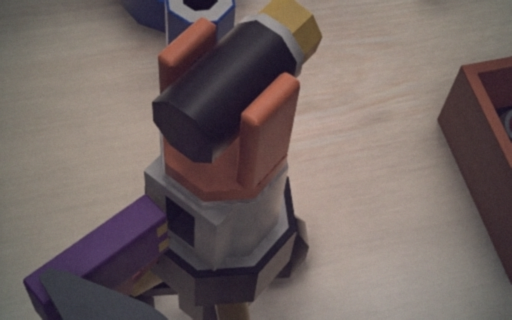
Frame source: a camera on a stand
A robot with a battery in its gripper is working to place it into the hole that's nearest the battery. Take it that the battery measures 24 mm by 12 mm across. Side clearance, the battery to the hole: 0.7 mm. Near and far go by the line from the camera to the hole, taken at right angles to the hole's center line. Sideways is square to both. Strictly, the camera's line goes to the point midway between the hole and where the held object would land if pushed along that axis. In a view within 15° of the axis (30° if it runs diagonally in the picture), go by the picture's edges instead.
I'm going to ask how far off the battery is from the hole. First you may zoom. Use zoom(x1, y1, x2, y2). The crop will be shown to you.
zoom(10, 40, 290, 320)
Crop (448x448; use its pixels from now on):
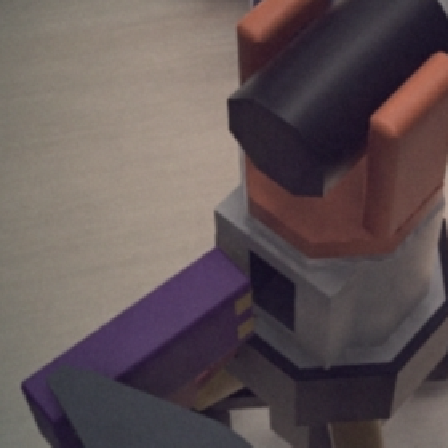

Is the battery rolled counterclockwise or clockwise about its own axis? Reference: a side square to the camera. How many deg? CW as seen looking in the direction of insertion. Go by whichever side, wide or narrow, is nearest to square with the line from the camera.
25.2° counterclockwise

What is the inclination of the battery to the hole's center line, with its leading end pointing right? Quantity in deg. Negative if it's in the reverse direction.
+9.2

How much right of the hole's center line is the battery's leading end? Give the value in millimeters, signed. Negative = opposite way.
-5.7

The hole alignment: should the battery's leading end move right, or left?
Right
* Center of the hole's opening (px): x=272, y=292
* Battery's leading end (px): x=238, y=289
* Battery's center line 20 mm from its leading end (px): x=162, y=344
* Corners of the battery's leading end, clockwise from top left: x=217, y=242, x=253, y=280, x=257, y=334, x=223, y=298
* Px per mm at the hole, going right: 4.6
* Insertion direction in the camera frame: [0.62, -0.65, 0.44]
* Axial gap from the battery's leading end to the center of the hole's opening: 4.7 mm
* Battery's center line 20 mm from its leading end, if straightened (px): x=173, y=354
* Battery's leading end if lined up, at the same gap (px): x=257, y=307
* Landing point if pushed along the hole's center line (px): x=252, y=274
